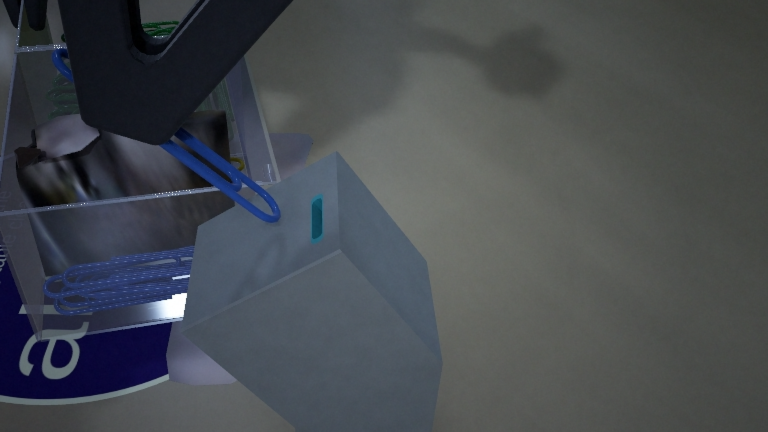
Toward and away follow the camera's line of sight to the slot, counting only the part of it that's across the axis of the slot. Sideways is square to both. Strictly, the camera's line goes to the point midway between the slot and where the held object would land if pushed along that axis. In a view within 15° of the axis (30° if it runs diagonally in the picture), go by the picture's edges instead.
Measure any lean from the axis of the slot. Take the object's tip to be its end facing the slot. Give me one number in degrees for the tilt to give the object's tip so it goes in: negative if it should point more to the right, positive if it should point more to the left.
+10°
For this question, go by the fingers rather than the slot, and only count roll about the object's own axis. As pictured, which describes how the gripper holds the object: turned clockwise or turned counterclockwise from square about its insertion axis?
It's held turned clockwise from square.
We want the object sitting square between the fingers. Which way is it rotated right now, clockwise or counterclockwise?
Right now it's rotated clockwise, by 6°.
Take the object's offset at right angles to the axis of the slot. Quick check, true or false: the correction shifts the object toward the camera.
True
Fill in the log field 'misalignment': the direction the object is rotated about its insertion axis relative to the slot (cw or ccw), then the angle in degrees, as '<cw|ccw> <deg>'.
ccw 9
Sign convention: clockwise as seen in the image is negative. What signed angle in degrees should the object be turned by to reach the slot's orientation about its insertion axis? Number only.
-9
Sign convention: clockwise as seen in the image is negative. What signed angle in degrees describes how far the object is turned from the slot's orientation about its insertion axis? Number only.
9
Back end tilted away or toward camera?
away
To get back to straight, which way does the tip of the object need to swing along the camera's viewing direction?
Away from the camera
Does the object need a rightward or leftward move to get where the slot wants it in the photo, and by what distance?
Rightward, 5.2 mm
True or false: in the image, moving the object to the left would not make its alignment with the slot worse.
False
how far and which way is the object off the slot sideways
5.2 mm left
